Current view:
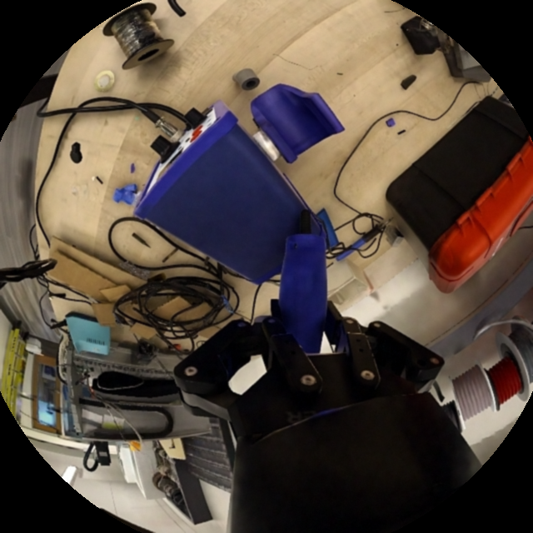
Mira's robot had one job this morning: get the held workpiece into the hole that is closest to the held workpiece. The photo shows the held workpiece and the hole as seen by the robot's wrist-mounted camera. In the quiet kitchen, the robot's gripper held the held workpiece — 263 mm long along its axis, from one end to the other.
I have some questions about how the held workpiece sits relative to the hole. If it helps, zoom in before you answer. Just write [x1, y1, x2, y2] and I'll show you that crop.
[170, 50, 390, 270]
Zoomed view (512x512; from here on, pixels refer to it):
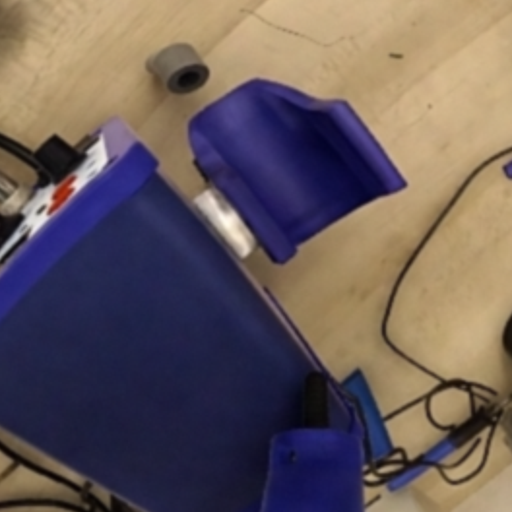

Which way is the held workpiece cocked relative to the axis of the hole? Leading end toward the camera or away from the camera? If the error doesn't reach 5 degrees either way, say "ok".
away

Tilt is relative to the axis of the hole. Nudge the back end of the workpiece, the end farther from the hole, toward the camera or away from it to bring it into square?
Away from it

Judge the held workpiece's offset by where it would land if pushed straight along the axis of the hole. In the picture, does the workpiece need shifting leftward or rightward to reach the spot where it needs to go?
It needs shifting rightward.

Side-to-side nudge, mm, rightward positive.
8 mm

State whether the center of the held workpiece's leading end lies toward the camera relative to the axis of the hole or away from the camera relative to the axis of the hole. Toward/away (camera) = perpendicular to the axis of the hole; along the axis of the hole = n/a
away

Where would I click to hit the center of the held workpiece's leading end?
(316, 373)

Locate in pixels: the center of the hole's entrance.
(188, 79)

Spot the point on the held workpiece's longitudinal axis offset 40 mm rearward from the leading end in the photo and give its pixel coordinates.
(313, 486)

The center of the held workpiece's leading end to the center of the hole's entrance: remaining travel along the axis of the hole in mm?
133 mm

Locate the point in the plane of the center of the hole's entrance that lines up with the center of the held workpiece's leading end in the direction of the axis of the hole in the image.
(173, 93)
